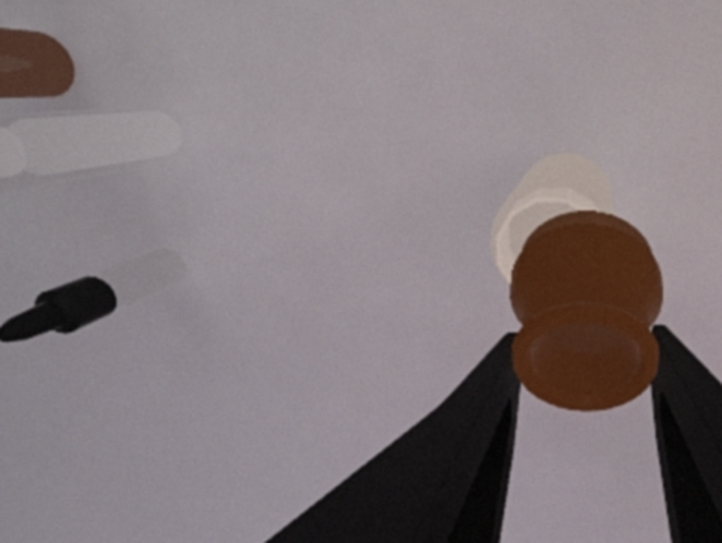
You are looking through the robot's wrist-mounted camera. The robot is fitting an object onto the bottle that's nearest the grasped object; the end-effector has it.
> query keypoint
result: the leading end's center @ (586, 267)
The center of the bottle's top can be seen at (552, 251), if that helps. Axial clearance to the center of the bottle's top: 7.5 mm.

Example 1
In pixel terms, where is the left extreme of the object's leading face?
(519, 259)
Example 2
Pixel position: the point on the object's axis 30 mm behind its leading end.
(585, 352)
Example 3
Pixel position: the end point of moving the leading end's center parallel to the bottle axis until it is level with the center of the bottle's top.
(586, 257)
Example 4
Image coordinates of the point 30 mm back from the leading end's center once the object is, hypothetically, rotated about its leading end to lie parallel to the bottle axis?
(584, 323)
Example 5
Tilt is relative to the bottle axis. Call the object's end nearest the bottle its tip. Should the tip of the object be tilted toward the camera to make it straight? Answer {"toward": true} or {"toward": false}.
{"toward": false}
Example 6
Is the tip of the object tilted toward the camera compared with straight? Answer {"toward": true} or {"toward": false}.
{"toward": true}
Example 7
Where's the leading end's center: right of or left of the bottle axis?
Right
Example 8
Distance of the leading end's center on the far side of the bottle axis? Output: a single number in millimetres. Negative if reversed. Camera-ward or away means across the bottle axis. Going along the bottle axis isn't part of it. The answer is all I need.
0.3
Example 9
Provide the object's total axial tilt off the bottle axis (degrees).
15.6°
